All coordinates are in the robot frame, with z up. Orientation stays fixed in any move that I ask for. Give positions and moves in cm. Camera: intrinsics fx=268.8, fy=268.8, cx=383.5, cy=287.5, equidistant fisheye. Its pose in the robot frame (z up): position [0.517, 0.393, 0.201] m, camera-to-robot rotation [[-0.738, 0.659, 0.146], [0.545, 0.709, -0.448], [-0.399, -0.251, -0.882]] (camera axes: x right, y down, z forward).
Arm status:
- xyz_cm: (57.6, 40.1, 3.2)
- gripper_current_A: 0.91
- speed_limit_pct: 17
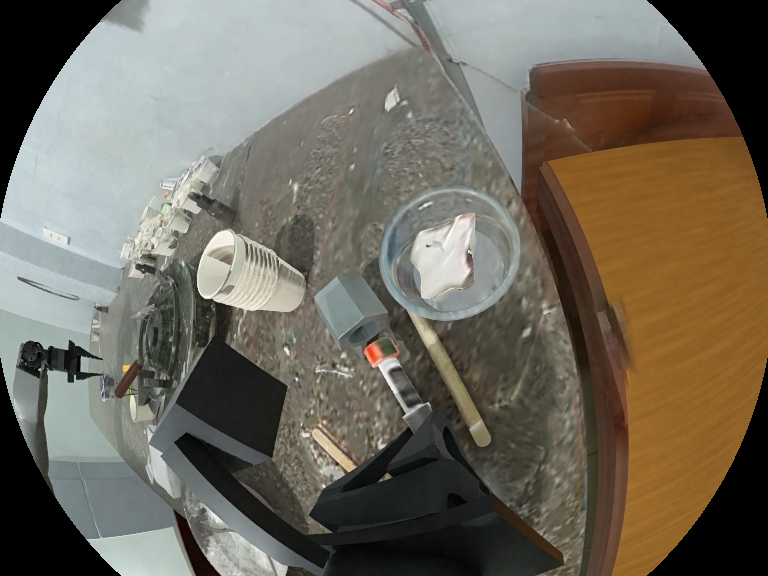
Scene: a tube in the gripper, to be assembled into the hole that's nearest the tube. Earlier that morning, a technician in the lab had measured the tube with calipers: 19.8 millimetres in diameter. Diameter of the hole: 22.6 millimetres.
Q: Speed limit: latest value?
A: 17%
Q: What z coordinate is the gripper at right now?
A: 3.2 cm
